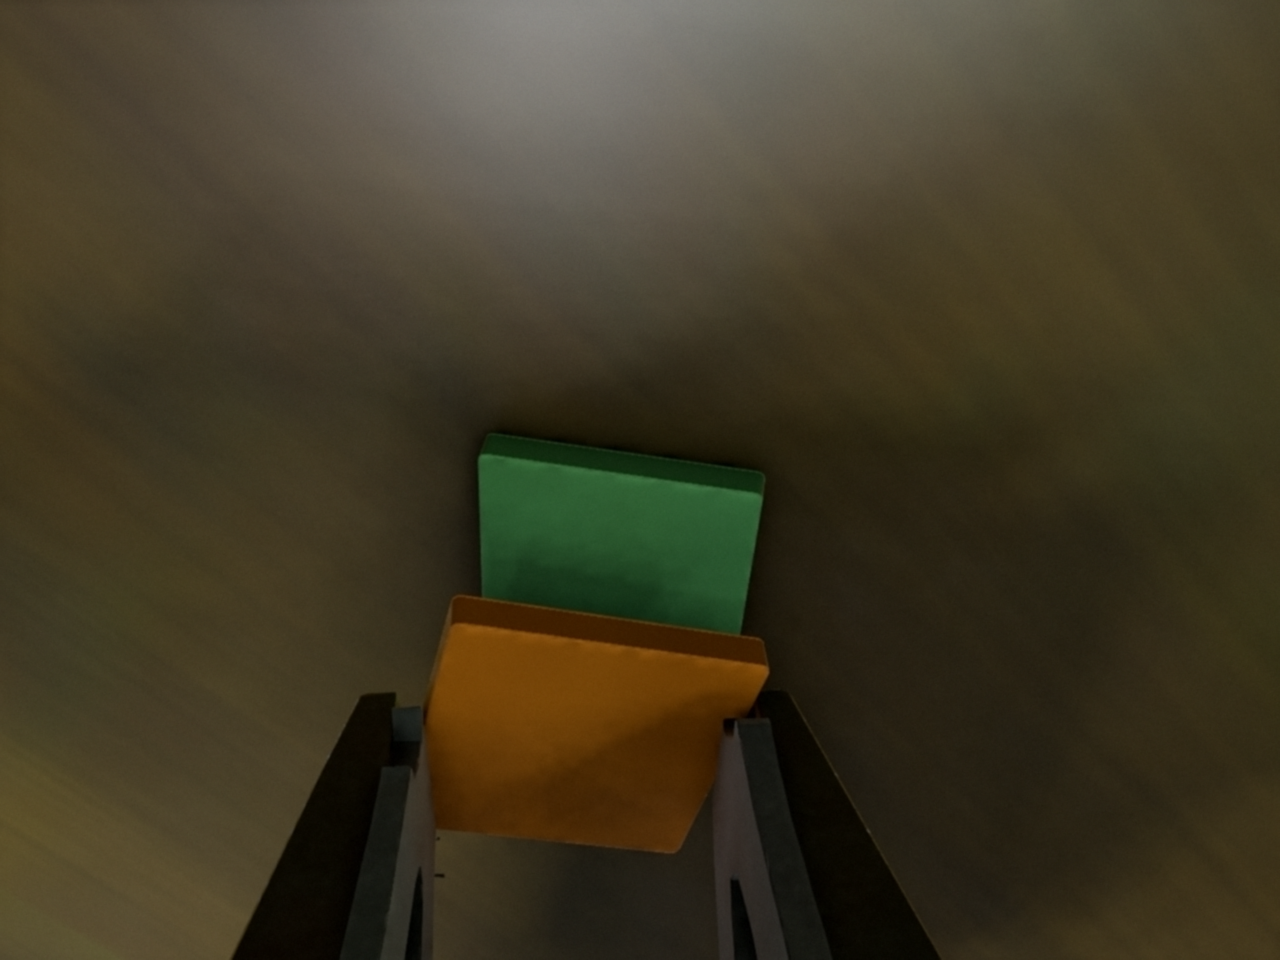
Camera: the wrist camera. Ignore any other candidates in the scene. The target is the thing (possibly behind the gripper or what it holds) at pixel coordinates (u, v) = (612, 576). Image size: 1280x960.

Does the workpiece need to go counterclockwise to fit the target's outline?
Yes
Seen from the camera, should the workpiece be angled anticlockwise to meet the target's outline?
Yes
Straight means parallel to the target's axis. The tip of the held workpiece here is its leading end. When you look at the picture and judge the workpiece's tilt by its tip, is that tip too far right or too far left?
The tip is too far left.
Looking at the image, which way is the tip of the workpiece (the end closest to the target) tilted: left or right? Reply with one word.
left
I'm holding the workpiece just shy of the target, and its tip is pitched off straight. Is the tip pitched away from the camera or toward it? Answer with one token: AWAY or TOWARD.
AWAY
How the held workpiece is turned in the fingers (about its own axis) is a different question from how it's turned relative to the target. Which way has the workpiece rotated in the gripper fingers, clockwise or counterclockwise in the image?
Clockwise
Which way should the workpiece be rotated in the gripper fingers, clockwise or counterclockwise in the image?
Counterclockwise
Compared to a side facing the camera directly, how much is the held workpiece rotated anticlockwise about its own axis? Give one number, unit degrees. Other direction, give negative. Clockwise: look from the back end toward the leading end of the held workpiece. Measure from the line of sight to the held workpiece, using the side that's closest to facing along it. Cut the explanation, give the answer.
-16
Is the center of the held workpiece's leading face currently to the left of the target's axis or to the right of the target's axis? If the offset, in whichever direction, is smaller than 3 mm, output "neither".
neither
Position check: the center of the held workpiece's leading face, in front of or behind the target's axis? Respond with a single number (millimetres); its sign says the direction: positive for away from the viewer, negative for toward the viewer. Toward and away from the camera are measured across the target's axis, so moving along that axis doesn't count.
-0.1
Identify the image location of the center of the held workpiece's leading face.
(574, 719)
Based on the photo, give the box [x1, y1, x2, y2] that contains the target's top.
[476, 454, 764, 683]
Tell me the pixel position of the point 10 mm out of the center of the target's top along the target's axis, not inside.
(593, 658)
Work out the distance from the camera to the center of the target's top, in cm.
11.9 cm
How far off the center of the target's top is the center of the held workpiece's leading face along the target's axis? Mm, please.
16.7 mm
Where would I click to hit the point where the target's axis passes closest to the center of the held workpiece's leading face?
(579, 720)
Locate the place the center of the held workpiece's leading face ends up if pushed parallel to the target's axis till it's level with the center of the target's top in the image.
(608, 574)
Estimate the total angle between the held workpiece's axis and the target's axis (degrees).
13°
